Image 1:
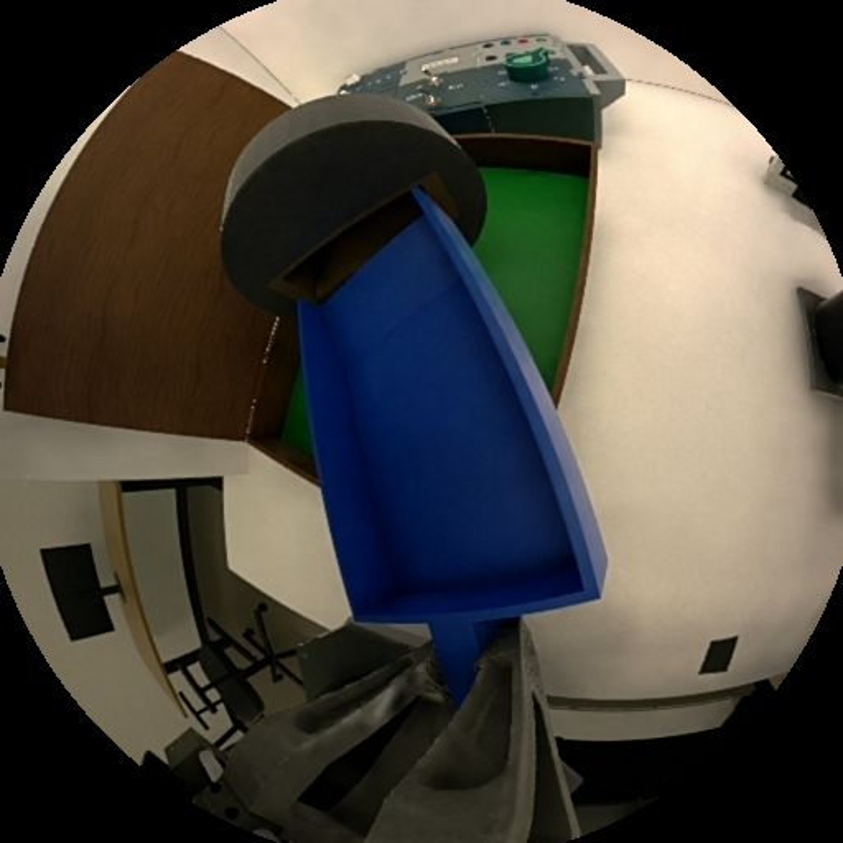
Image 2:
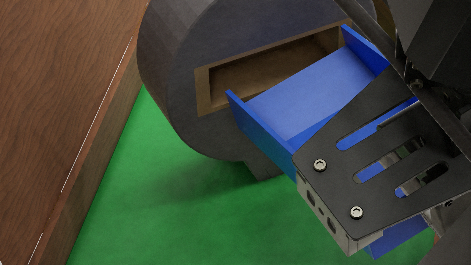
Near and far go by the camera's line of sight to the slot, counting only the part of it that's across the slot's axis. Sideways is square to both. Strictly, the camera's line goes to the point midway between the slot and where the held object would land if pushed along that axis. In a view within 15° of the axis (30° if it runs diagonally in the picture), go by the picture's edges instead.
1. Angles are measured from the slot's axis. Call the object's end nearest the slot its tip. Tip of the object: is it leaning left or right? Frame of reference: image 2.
Left.
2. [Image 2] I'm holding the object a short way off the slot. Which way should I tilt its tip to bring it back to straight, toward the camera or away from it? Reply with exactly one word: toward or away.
toward
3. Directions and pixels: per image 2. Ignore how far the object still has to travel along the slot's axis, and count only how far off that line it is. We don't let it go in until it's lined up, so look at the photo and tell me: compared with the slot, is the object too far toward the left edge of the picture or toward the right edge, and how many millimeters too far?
Toward the right edge, 4 mm
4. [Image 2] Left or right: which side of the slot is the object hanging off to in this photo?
right
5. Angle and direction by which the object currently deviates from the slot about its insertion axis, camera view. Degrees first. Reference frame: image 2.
11° counterclockwise
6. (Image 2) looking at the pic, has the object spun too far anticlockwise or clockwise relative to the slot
anticlockwise
